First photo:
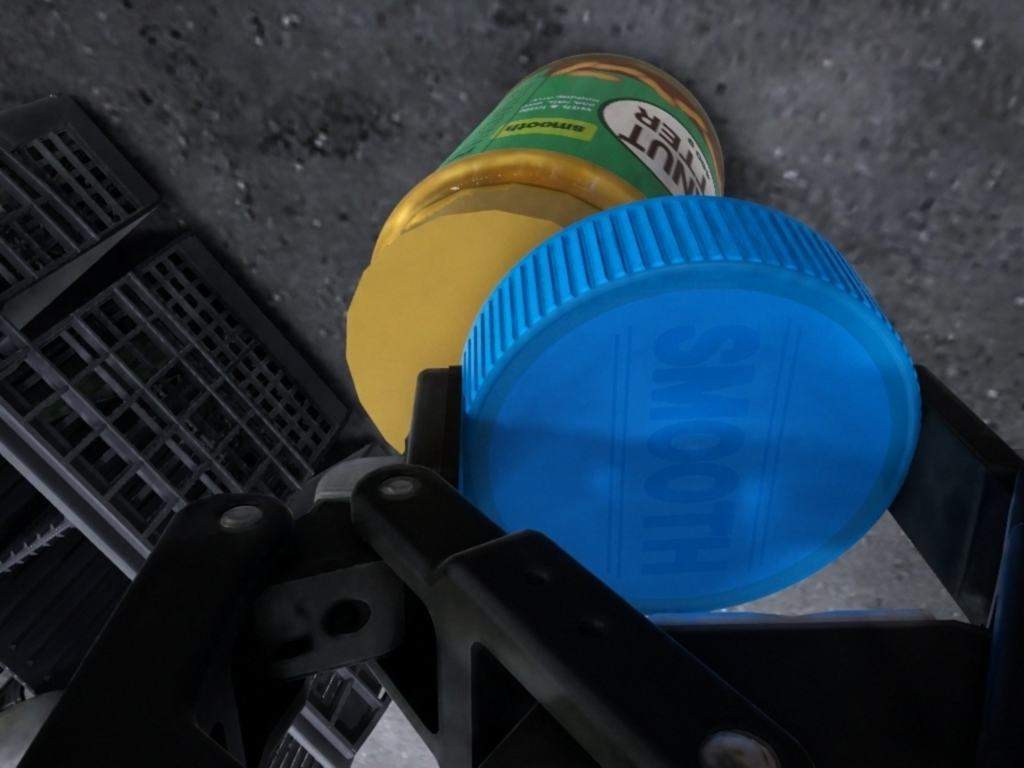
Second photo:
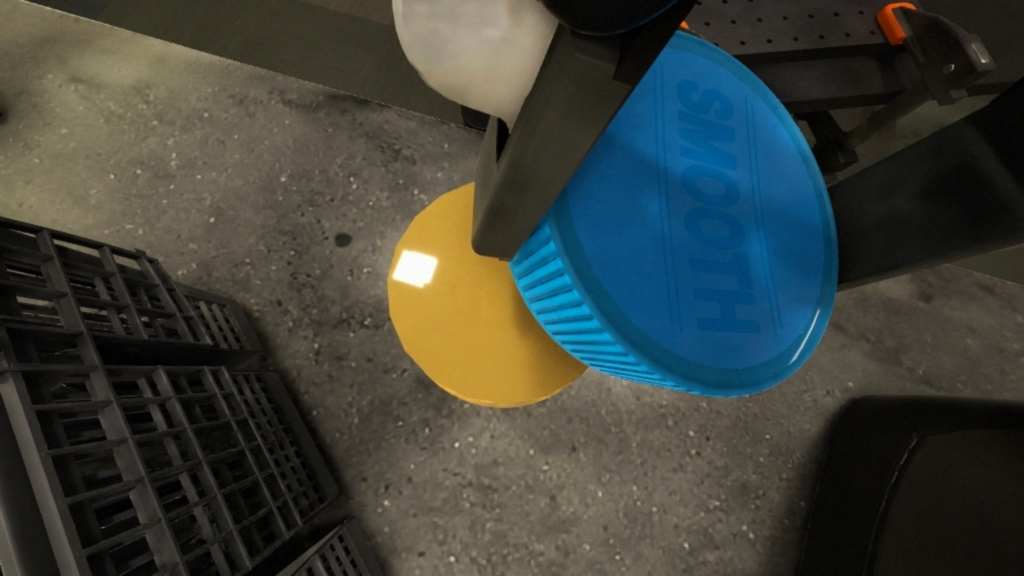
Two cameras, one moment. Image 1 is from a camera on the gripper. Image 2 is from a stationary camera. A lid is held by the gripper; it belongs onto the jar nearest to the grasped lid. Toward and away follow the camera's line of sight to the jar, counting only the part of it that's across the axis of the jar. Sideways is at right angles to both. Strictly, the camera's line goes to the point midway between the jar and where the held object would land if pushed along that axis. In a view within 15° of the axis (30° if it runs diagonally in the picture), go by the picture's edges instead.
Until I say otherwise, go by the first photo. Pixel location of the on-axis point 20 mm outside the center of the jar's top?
(476, 425)
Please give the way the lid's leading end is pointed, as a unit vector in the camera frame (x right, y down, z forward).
[-0.03, -0.58, 0.81]
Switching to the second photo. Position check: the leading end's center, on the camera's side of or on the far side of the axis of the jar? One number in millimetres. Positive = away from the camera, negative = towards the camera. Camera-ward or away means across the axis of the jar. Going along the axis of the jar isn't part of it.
24.6
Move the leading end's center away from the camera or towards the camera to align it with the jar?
Towards
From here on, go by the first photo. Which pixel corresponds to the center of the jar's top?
(503, 371)
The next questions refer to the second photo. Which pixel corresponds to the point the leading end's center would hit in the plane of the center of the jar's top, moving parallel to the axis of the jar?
(616, 253)
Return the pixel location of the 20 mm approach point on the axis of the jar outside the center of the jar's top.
(507, 253)
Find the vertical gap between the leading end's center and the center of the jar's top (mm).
14.1 mm
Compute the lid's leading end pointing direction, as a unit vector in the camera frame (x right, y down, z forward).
[-0.30, 0.16, 0.94]
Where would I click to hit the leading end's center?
(638, 233)
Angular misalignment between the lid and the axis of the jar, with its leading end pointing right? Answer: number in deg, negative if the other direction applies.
-15.7
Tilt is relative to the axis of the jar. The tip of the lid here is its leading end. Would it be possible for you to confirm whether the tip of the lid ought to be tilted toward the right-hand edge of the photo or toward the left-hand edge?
It ought to be tilted toward the right-hand edge.
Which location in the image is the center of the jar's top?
(505, 279)
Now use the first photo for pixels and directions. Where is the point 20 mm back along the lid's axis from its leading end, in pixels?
(687, 461)
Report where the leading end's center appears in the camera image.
(666, 386)
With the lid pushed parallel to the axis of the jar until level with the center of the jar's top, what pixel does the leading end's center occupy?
(674, 347)
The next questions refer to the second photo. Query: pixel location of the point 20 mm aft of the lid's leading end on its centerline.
(712, 197)
